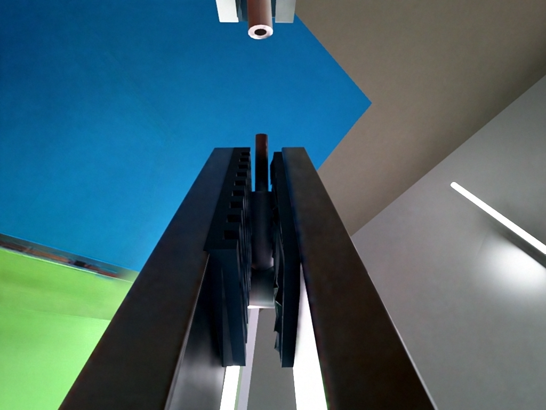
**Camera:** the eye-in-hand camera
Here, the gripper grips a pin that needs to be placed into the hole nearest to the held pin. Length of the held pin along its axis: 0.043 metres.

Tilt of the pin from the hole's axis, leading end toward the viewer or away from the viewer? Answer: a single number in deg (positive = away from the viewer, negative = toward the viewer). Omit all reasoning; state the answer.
4

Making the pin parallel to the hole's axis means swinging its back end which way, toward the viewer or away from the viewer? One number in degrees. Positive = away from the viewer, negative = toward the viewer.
4

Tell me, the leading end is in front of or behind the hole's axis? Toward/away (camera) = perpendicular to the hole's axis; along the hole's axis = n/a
in front

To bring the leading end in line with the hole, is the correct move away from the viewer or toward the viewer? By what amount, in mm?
away, 3 mm
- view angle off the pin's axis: 72°
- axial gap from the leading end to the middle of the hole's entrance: 27 mm

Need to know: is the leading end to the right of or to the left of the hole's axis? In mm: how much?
0 mm
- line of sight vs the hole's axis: 59°
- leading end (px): (261, 134)
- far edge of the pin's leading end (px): (261, 136)
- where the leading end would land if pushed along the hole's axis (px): (260, 25)
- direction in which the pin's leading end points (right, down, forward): [-0.01, -1.00, 0.06]
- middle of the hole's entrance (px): (260, 31)
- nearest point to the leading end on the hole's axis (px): (261, 136)
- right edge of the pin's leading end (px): (267, 134)
